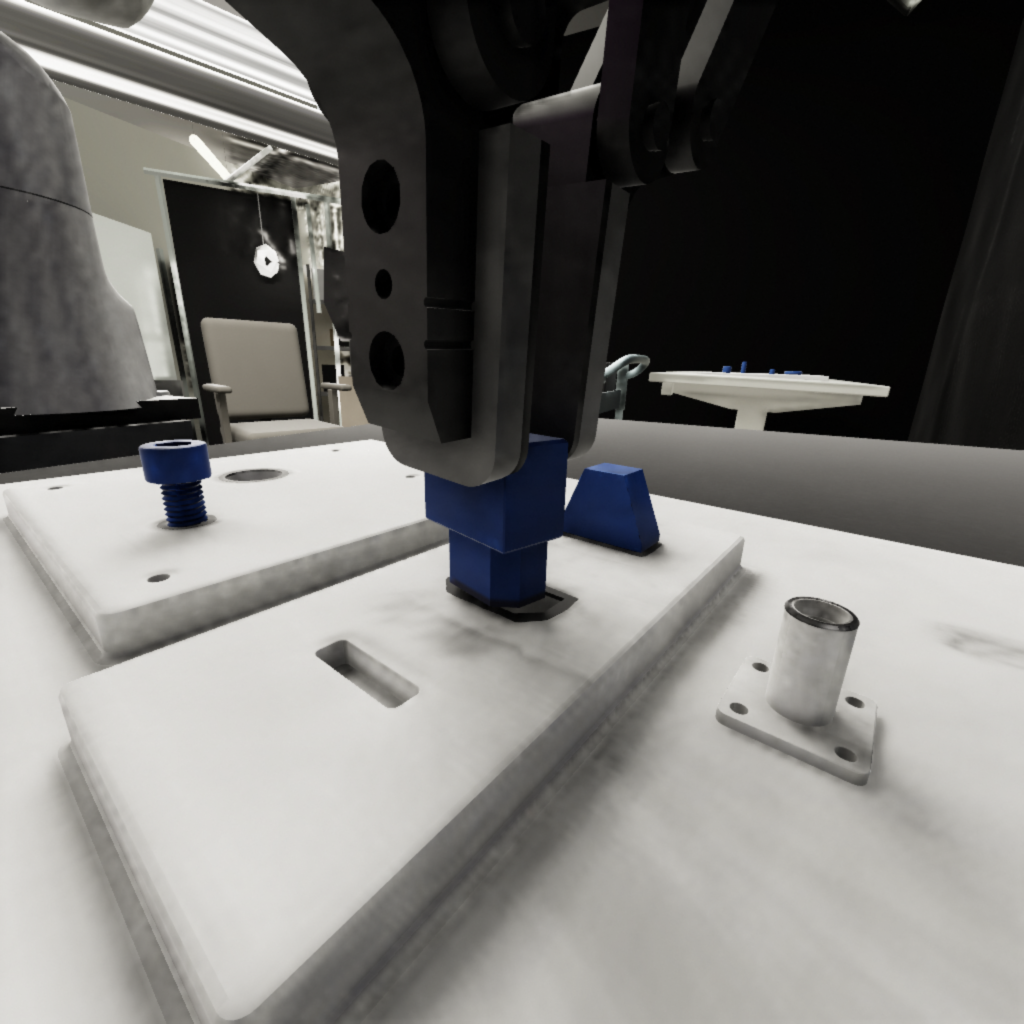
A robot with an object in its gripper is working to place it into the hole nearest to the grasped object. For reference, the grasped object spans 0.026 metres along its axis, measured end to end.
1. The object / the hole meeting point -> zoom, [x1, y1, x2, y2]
[340, 420, 620, 700]
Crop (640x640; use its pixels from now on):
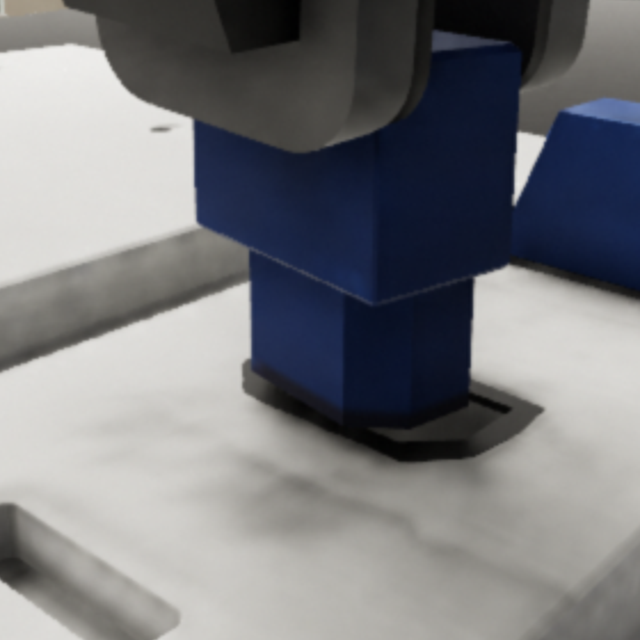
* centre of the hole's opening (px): (378, 392)
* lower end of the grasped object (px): (343, 380)
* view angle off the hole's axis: 63.0°
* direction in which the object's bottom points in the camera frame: [-0.02, 0.96, 0.29]
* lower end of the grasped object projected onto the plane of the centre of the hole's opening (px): (343, 405)
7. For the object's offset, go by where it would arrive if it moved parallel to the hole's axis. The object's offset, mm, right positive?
-2.6 mm
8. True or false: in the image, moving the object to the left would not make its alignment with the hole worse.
False
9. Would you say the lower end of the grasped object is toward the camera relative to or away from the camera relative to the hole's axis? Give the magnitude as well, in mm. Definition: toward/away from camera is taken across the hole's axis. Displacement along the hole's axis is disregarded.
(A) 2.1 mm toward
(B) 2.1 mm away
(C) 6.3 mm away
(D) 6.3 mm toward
A
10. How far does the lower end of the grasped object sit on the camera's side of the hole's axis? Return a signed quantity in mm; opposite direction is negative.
2.1
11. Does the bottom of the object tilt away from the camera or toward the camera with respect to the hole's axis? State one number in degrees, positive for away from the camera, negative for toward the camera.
-0.9
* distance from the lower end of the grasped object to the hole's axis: 3.4 mm
